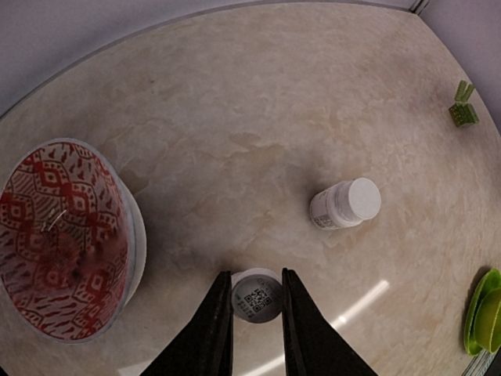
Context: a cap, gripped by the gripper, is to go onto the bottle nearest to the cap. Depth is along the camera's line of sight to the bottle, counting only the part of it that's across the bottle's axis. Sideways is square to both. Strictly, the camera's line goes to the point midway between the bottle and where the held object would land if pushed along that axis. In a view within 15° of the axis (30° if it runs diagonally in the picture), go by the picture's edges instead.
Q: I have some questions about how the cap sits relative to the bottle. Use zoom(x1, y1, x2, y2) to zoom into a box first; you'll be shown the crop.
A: zoom(190, 210, 320, 340)
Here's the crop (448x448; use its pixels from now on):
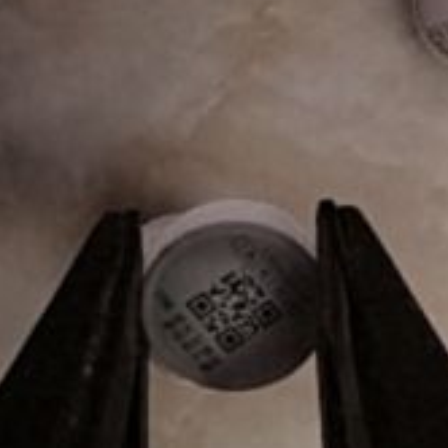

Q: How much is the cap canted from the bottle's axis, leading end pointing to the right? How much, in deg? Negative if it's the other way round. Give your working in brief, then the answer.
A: Leading end at (235, 284)
10 mm back along its center line: (234, 306)
If it were straight, that would be at (248, 300)
The difference has a component of 15.1 px to the left
At about 7.47 px/mm, that's 15.1 / 7.47 = 2.0 mm
Its back end leans asin(2.0 / 10) = 12° that way, so its leading end points to the right
Answer: 12

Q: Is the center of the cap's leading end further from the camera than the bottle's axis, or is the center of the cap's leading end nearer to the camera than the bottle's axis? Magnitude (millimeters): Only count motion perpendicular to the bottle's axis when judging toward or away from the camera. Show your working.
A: Leading end at (235, 284), bottle at (209, 329)
Gap along the axis ≈ 19.5 mm
Pushed straight on, it lands at (215, 259)
Its miss has a component of 57.4 px nearer to the camera
Scale that way ≈ 5.49 px/mm
Offset = 57.4 / 5.49 = 10.5 mm
Answer: nearer, 10.5 mm
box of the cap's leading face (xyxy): [146, 199, 325, 363]
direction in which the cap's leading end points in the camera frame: [0.05, 0.15, 0.99]
